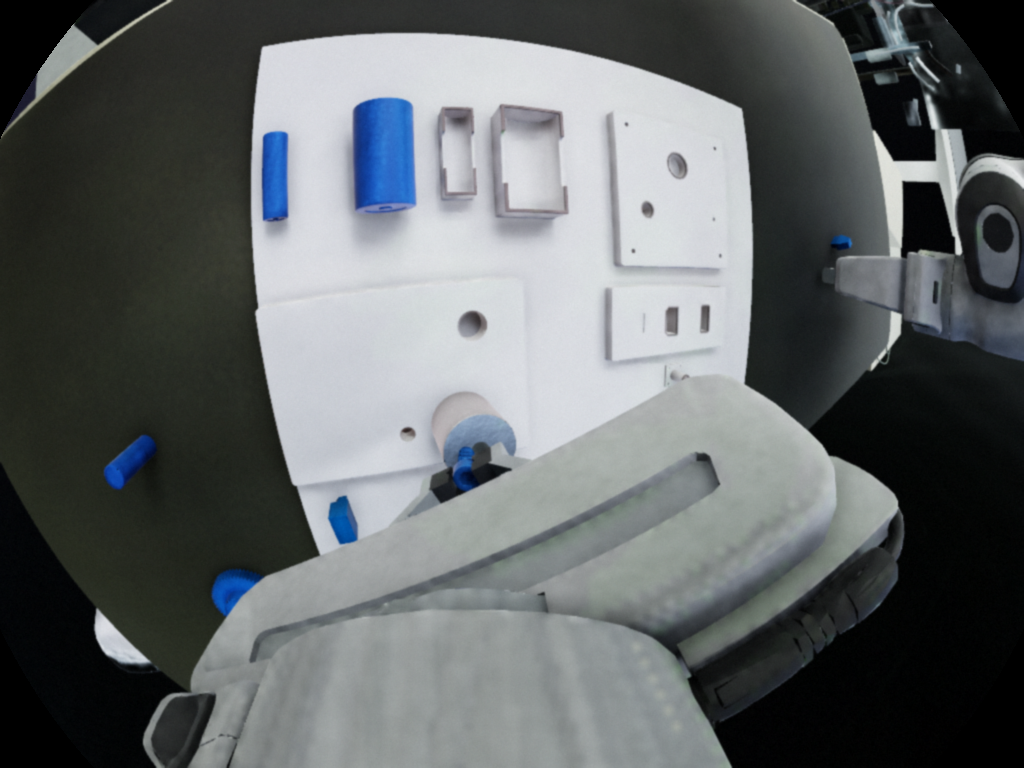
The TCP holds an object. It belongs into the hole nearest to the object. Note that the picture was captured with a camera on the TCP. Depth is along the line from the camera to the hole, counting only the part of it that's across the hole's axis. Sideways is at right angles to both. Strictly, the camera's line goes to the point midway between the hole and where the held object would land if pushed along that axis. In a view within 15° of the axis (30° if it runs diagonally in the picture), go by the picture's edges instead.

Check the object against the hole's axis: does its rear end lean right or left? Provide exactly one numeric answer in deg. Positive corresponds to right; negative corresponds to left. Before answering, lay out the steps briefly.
Leading end at (466, 453)
20 mm back along its center line: (467, 471)
If it were straight, that would be at (476, 472)
The difference has a component of 7.8 px left
At about 2.2 px/mm, that's 7.8 / 2.2 = 3.5 mm
Its rear end leans asin(3.5 / 20) = 10° that way, so its leading end points right
=> -10

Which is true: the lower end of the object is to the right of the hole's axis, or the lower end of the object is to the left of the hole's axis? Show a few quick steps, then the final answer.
Leading end at (466, 453), hole at (480, 449)
Gap along the axis ≈ 1.1 mm
Pushed straight in, it lands at (466, 452)
Its miss has a component of 14.1 px left
Scale that way ≈ 1.98 px/mm
Offset = 14.1 / 1.98 = 7.1 mm
=> left

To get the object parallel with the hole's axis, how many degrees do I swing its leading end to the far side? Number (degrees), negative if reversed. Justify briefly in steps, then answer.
Leading end at (466, 453)
20 mm back along its center line: (467, 471)
If it were straight, that would be at (476, 472)
The difference has a component of 5.1 px to the near side
At about 1.89 px/mm, that's 5.1 / 1.89 = 2.7 mm
Its rear end leans asin(2.7 / 20) = 8° that way, so its leading end points to the far side
=> -8
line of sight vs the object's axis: 23°
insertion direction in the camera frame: [-0.33, -0.26, 0.91]
